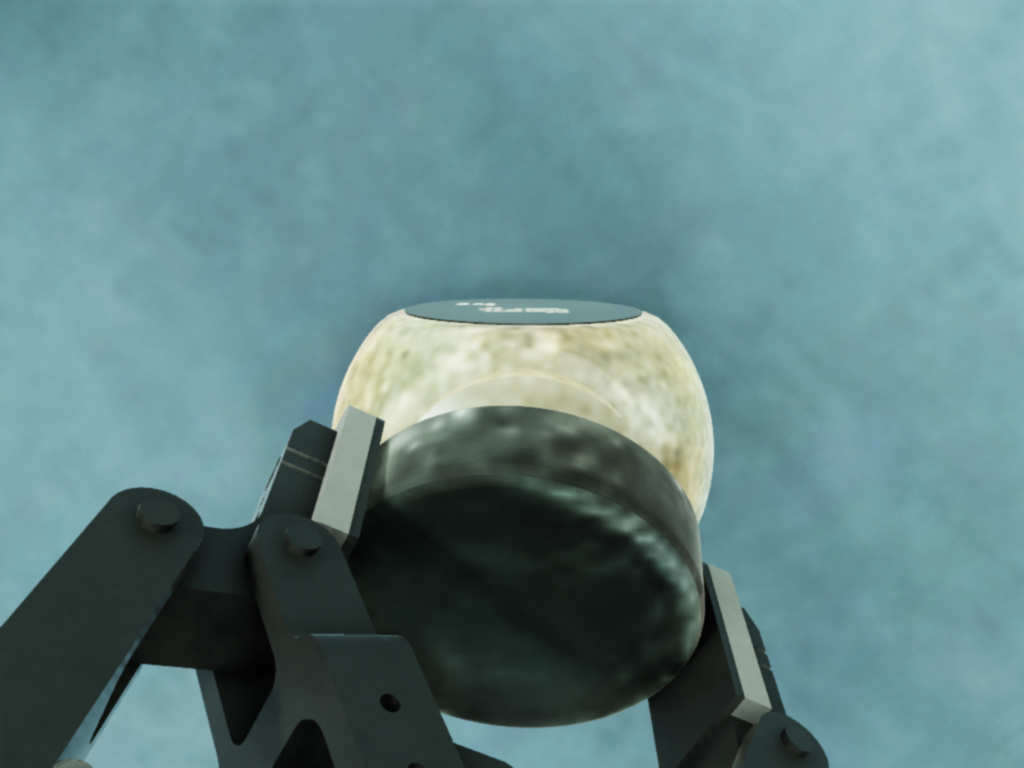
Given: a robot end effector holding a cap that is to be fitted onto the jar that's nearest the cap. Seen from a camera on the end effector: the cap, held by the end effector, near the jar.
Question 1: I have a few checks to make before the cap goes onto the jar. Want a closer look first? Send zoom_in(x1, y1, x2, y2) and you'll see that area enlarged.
zoom_in(210, 188, 790, 768)
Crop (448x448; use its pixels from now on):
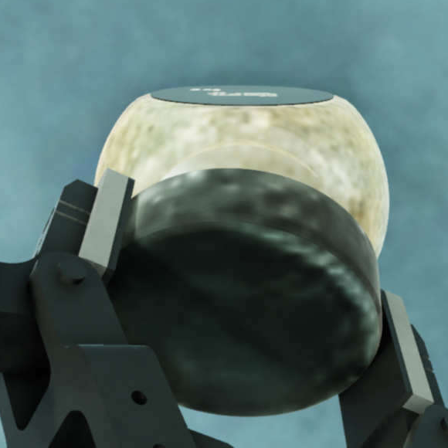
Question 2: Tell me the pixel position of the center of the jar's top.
[240, 250]
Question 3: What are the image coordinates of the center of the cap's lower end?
[237, 276]
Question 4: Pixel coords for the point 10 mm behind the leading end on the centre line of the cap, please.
[234, 308]
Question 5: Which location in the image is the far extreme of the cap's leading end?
[241, 364]
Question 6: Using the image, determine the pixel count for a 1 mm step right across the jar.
3.9
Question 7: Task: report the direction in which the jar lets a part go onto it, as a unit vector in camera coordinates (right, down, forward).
[0.01, -0.17, 0.98]
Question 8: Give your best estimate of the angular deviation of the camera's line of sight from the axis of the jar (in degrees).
17
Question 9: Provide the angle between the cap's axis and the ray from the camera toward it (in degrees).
46
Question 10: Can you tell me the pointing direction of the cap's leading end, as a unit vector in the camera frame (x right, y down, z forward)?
[0.09, -0.60, 0.79]
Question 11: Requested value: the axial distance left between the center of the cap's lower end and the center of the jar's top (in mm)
18.0
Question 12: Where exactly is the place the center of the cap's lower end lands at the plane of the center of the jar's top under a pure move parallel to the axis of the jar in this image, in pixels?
[238, 253]
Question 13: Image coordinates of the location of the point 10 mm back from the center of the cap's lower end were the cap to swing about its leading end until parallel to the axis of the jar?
[237, 290]
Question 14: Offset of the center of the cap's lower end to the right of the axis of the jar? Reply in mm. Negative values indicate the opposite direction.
-0.5
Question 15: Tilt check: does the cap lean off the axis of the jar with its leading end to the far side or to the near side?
Near side
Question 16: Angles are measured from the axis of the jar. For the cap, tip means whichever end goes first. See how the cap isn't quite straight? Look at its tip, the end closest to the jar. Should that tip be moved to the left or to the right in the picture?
Left
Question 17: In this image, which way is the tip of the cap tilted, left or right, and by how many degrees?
Right, 4 degrees
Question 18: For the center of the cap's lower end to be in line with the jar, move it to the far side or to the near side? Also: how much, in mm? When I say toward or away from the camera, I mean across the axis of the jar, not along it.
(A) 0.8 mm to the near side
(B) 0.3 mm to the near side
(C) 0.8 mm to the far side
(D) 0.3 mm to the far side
A
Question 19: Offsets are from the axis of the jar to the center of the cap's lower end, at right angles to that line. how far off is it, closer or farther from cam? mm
farther, 0.8 mm
